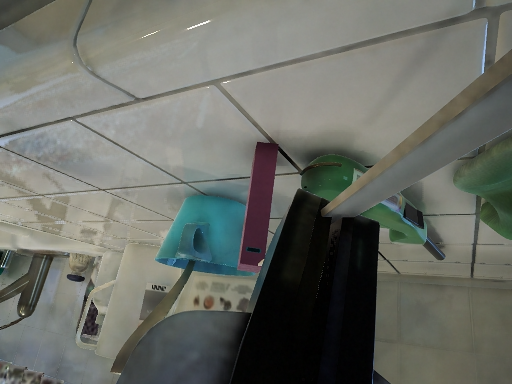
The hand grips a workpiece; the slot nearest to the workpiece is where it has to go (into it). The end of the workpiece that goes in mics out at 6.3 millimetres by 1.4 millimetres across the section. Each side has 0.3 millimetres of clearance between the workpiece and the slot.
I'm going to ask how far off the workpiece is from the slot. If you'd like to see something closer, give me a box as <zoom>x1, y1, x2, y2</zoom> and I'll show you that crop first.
<zoom>200, 210, 300, 310</zoom>
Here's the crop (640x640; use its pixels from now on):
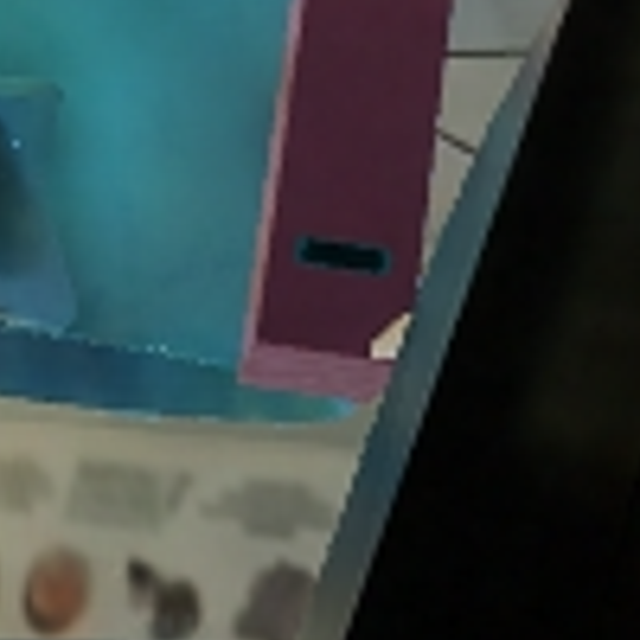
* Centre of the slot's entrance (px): (343, 256)
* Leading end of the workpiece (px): (408, 348)
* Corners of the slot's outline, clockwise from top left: (305, 238), (383, 250), (380, 273), (302, 261)
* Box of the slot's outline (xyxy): [302, 238, 383, 273]
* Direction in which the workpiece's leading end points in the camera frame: [-0.07, 0.26, 0.96]
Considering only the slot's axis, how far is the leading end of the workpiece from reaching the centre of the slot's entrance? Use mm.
Hard to tell from nearly end-on: roughly 0 to 11 mm. A side view would help.
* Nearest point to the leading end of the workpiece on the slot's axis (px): (350, 242)
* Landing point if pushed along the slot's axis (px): (398, 358)
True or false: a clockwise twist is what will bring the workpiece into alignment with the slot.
True
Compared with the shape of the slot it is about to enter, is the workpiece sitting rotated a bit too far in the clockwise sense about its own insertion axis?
No
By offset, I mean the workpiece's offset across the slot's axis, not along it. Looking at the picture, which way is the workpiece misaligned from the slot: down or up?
Down
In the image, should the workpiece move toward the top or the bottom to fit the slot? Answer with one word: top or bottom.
top
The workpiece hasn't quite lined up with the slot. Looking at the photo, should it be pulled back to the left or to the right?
It should be pulled back to the left.
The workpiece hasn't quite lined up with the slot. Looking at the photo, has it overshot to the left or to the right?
It has overshot to the right.
